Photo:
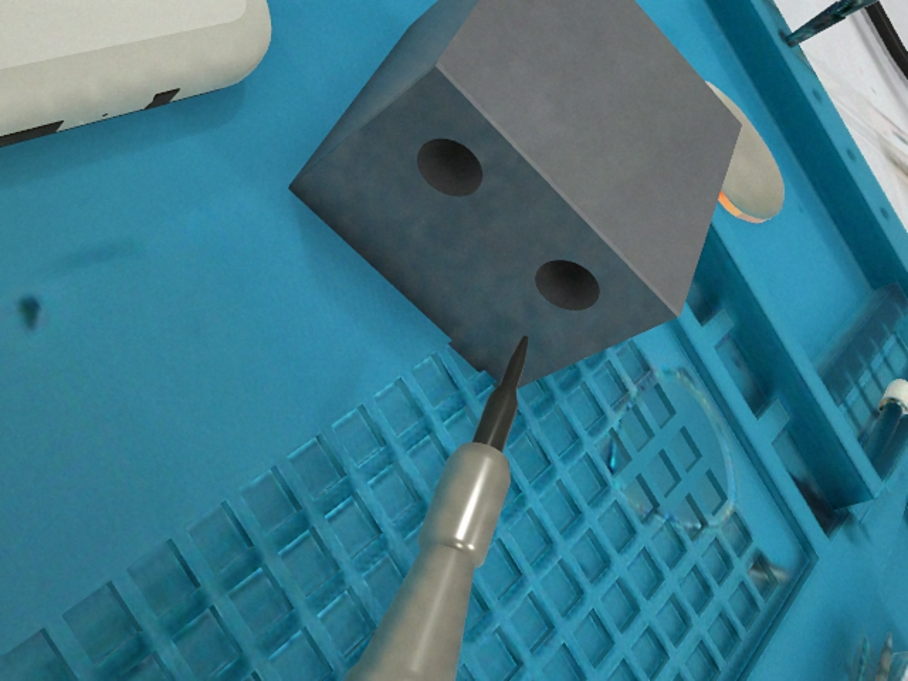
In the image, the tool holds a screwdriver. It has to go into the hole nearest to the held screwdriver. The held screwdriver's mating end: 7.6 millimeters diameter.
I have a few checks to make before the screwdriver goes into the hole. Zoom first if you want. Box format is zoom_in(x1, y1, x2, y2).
zoom_in(380, 210, 710, 540)
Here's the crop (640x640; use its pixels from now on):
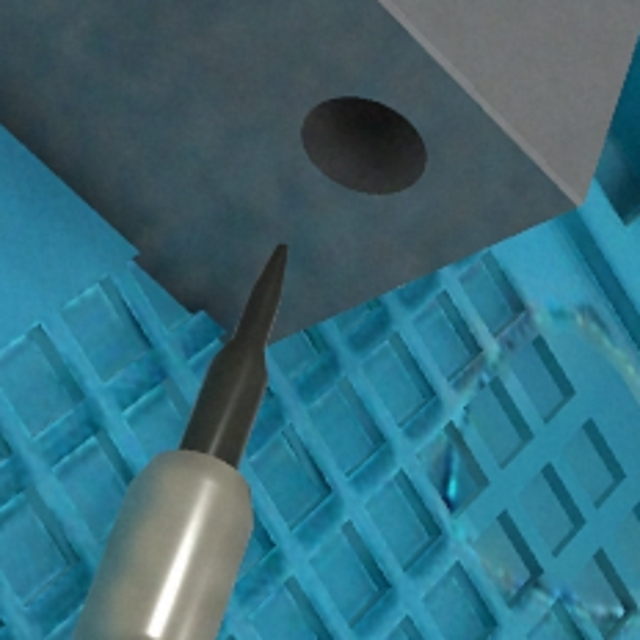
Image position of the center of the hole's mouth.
[363, 146]
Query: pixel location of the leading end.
[282, 246]
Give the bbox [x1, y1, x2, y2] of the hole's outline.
[301, 96, 426, 194]
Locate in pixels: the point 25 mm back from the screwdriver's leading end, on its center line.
[163, 582]
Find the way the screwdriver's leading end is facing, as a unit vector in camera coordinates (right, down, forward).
[0.31, -0.76, 0.57]
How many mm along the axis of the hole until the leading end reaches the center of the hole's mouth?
8.9 mm
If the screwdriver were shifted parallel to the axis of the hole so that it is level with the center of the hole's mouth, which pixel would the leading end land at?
[324, 154]
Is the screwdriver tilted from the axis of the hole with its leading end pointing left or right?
left
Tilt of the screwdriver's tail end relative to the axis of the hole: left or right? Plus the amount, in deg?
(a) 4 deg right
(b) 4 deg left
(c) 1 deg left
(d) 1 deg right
a
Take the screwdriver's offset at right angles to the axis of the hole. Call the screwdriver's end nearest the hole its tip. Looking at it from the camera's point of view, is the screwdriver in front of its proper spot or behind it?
behind
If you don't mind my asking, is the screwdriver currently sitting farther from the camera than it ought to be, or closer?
farther
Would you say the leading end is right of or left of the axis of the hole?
left
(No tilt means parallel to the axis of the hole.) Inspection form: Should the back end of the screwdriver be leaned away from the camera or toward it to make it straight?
The back end should be leaned 5° toward the camera.
